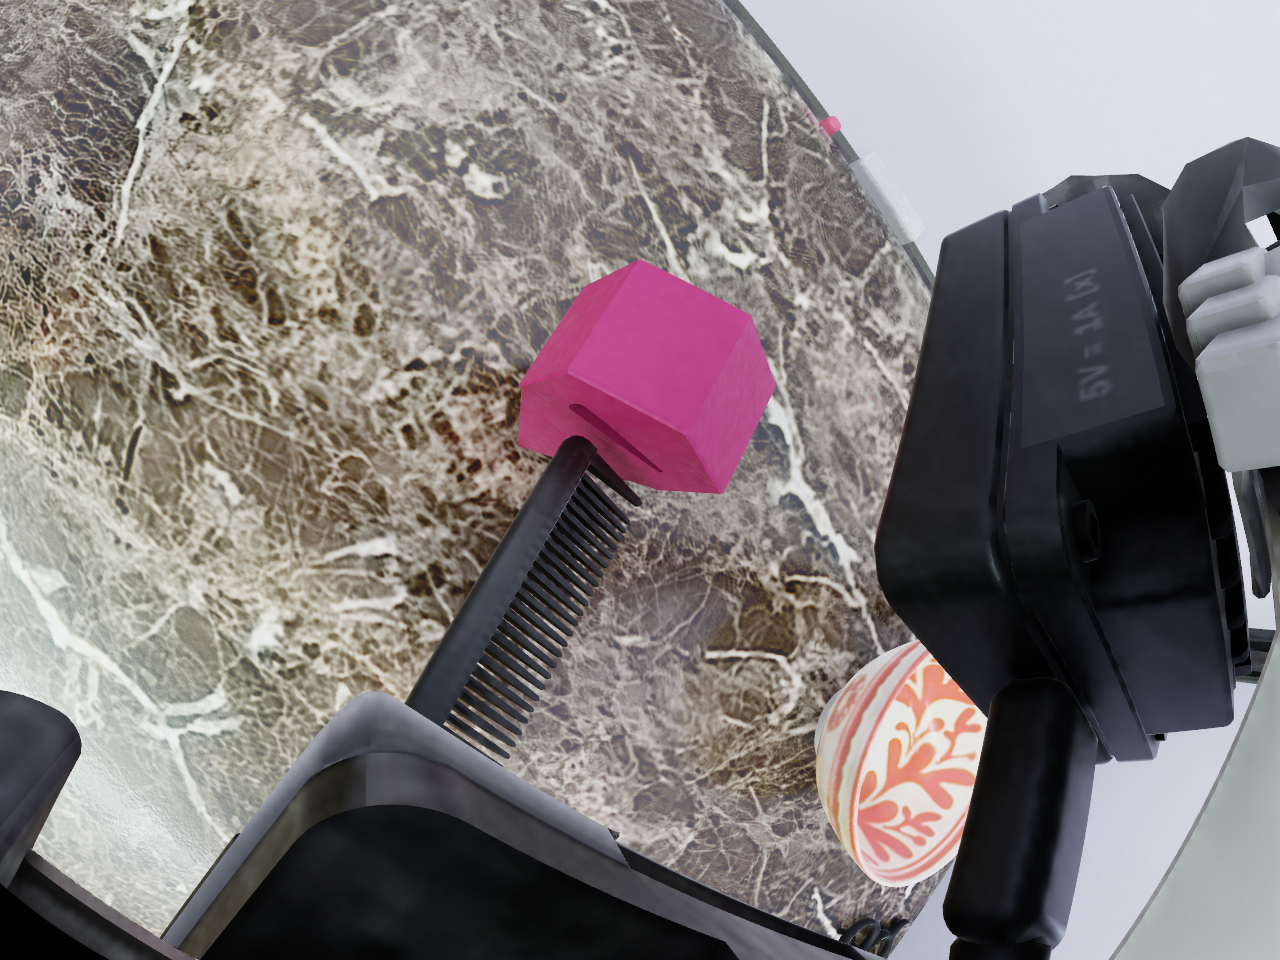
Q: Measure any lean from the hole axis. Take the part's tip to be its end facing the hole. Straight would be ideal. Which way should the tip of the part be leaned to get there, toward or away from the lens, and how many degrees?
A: Toward the lens, 23°
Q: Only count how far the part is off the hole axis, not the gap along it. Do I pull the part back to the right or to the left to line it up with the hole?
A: left
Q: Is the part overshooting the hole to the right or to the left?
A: right
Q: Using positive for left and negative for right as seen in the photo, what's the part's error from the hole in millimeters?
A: -1.2 mm
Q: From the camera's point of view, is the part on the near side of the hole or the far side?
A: The far side.
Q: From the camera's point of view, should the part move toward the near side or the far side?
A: Toward the near side.
